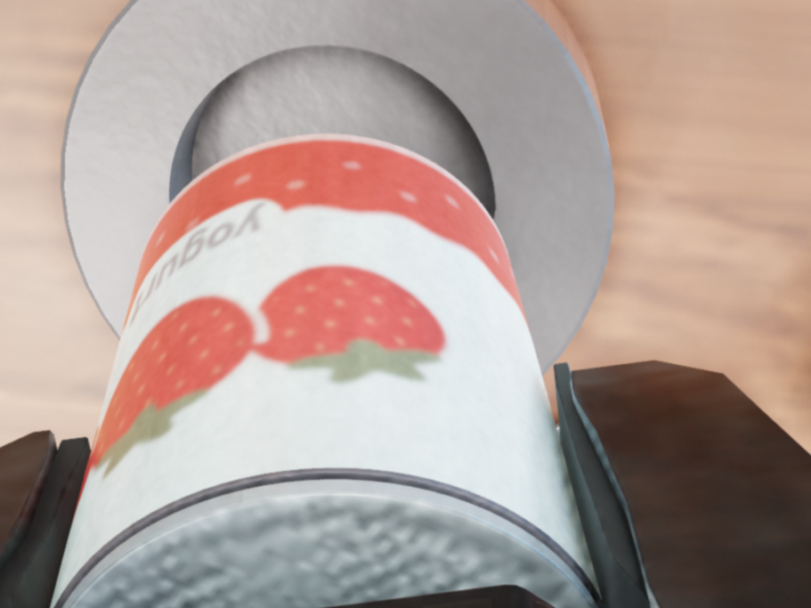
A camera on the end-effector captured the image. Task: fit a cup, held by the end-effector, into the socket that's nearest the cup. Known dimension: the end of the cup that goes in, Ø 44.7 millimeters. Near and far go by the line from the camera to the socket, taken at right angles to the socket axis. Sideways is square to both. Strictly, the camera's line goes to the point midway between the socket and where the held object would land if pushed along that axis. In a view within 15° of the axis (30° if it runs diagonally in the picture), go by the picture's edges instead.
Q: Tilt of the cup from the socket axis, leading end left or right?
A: left
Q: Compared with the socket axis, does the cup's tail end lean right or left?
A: right
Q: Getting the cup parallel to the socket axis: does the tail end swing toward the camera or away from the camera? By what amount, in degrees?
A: toward, 5°
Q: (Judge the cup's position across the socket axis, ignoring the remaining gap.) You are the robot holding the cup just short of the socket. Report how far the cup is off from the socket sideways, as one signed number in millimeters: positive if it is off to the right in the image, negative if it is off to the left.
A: +4 mm
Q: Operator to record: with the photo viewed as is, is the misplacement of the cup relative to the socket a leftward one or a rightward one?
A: Rightward
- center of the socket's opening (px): (330, 208)
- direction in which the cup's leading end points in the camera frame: [-0.04, -0.48, 0.88]
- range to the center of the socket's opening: 18.0 cm
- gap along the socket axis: 33 mm
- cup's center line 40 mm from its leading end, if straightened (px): (256, 474)
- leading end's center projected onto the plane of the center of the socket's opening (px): (362, 212)
